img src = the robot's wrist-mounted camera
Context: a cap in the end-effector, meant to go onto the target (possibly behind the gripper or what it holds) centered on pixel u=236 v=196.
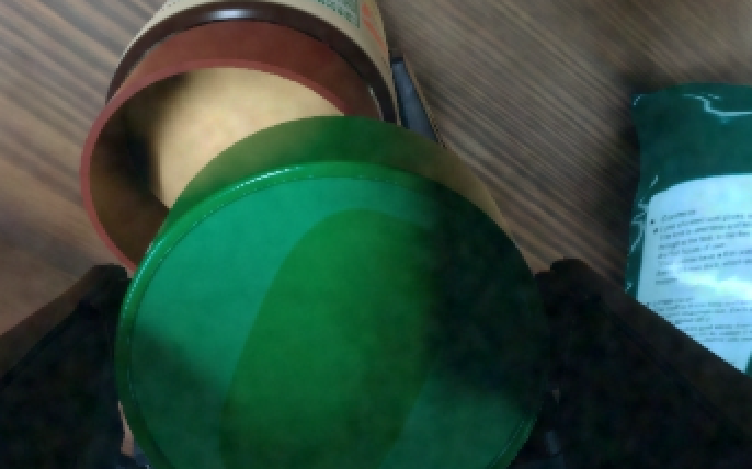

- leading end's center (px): (335, 288)
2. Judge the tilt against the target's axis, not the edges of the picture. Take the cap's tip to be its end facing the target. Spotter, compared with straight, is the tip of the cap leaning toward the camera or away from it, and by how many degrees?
Away from the camera, 13°
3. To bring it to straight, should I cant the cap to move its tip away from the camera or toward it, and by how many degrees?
Tip toward the camera, 13°
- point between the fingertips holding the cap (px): (336, 294)
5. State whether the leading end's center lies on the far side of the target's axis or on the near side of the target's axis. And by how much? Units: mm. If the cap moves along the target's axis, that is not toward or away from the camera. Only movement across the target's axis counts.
9.8 mm to the far side
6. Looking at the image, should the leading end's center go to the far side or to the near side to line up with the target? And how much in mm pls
9.8 mm to the near side
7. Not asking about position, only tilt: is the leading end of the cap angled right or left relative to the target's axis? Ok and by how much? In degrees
1° right
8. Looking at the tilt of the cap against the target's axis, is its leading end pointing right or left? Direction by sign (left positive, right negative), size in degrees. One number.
-1
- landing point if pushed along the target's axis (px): (336, 247)
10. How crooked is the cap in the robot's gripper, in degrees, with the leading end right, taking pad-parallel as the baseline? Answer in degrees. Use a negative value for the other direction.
0
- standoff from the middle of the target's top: 10.5 mm
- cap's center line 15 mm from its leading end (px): (334, 344)
